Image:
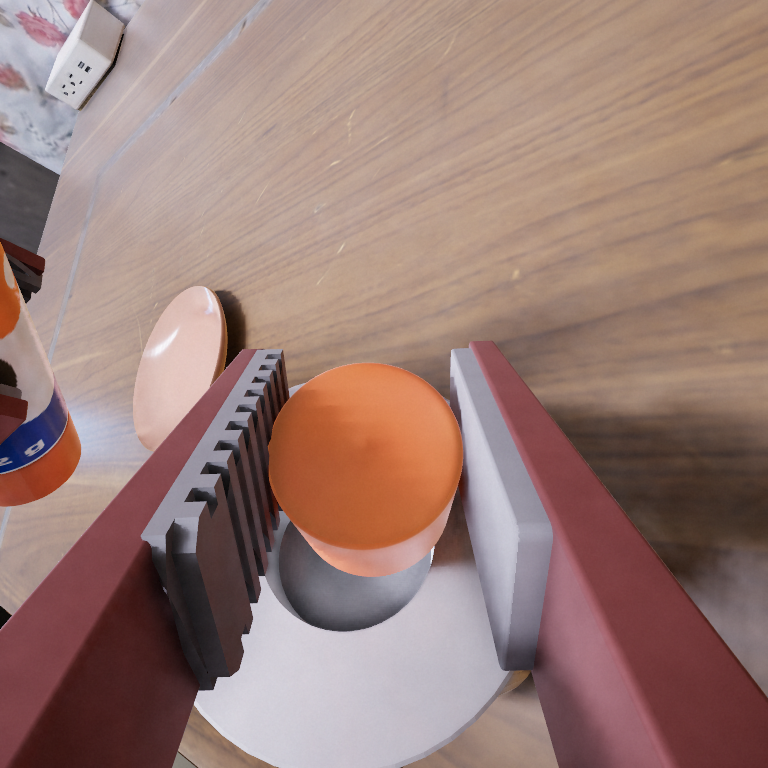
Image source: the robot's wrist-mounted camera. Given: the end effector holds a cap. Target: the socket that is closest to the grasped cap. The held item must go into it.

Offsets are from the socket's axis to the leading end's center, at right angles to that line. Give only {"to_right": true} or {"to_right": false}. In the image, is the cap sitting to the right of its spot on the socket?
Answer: {"to_right": true}

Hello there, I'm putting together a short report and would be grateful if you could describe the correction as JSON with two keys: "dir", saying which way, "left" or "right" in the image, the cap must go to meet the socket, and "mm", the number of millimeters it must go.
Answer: {"dir": "left", "mm": 6.3}

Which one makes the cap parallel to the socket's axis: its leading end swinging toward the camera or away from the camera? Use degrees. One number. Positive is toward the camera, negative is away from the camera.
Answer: 3

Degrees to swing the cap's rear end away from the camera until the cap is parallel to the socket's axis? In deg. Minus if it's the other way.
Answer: 3

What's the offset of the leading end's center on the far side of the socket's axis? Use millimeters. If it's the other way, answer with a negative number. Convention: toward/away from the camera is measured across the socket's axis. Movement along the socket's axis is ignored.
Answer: 3.9

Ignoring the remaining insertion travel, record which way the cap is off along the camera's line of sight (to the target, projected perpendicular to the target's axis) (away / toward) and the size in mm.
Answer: Away, 3.9 mm
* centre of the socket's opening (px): (347, 533)
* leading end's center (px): (373, 495)
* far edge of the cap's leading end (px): (353, 428)
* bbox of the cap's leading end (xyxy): [297, 425, 450, 576]
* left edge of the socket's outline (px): (260, 560)
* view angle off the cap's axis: 16°
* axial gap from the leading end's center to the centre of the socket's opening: 4.6 mm
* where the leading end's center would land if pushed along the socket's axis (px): (374, 503)
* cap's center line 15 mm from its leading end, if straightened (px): (367, 462)
